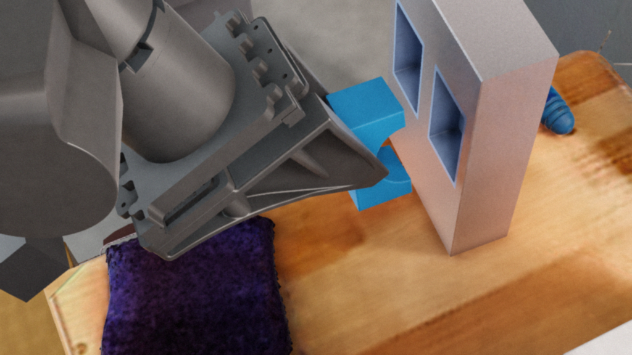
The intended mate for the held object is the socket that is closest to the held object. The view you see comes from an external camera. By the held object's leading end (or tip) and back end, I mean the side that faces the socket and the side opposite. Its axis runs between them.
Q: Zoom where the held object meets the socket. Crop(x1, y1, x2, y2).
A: crop(330, 0, 560, 230)
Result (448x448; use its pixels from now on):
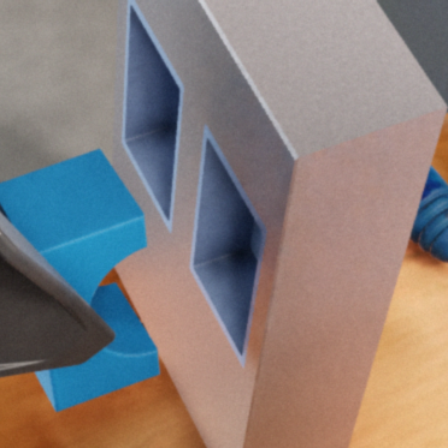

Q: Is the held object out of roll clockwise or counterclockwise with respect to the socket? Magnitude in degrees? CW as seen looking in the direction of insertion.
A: counterclockwise, 14°

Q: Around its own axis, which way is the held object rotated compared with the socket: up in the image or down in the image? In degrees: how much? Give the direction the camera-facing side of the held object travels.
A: up, 14°

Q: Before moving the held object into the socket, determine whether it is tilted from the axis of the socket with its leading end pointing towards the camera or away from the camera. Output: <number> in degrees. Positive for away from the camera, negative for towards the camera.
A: 0

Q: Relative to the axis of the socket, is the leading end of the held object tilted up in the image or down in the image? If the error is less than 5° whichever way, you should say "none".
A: none

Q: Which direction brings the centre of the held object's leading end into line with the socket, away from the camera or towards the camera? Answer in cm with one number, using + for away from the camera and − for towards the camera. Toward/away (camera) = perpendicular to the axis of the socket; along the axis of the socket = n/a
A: 0.96

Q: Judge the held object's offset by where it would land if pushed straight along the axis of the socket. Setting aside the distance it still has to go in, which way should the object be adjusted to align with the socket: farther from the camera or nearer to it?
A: Farther

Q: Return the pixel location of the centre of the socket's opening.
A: (225, 251)

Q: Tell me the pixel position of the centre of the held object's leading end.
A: (130, 263)

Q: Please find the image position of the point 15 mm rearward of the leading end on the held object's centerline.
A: (78, 282)

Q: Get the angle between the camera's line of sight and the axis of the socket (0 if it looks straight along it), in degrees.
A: 73°

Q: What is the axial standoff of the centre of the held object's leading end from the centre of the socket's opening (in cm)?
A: 2.85 cm

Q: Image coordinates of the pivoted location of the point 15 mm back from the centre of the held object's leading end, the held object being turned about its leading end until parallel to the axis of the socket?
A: (78, 281)

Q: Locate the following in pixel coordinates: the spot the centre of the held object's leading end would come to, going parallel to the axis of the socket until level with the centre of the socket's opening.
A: (229, 229)
